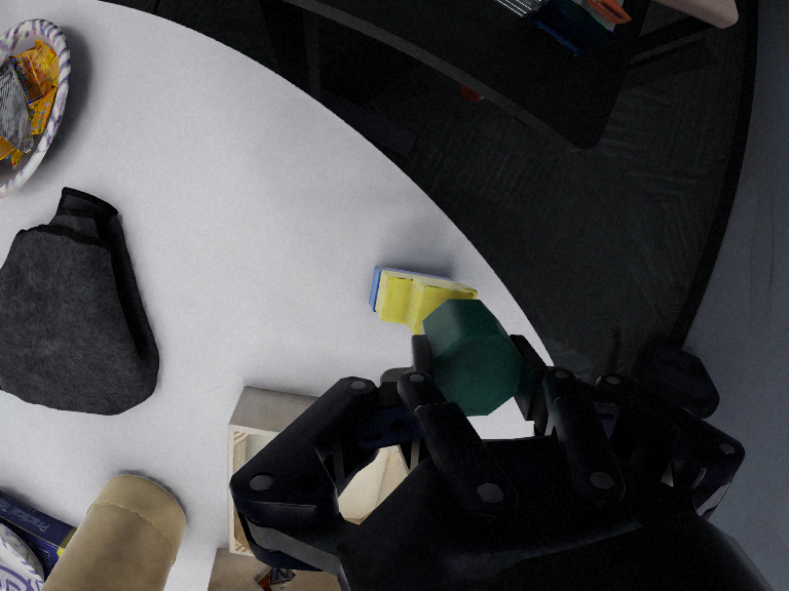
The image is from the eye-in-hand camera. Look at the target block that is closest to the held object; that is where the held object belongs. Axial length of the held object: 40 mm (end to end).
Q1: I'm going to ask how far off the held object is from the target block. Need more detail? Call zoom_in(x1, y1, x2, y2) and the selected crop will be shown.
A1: zoom_in(370, 220, 530, 380)
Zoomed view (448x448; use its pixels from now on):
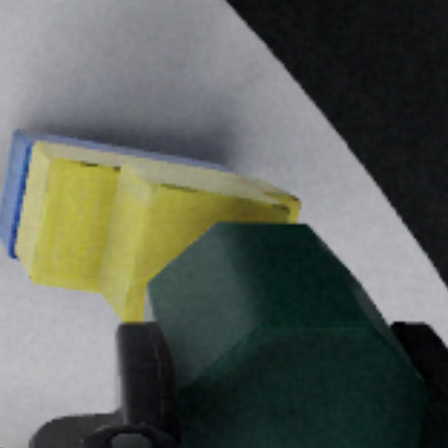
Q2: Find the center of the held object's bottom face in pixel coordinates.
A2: (250, 323)
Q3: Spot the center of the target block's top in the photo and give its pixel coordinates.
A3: (208, 267)
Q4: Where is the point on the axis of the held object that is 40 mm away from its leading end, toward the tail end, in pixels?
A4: (297, 445)
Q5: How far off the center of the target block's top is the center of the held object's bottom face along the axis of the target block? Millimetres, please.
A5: 32.5 mm
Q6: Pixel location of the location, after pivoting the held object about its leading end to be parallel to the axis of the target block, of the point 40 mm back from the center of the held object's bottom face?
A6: (343, 408)
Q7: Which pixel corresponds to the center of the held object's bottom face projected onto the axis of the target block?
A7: (264, 314)
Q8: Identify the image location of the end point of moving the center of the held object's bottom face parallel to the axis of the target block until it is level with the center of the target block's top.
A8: (196, 275)
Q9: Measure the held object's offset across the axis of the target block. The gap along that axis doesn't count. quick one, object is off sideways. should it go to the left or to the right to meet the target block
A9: to the right
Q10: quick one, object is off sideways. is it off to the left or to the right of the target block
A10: to the left
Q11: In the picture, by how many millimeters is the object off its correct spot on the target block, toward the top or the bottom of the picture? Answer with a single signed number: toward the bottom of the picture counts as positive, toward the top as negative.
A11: +1.5 mm
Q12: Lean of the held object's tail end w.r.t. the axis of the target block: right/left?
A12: Left
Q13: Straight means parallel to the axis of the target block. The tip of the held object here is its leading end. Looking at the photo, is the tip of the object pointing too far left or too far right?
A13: It's pointing too far right.
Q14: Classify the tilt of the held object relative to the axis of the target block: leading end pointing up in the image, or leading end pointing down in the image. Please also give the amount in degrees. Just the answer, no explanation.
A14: Up, 8 degrees
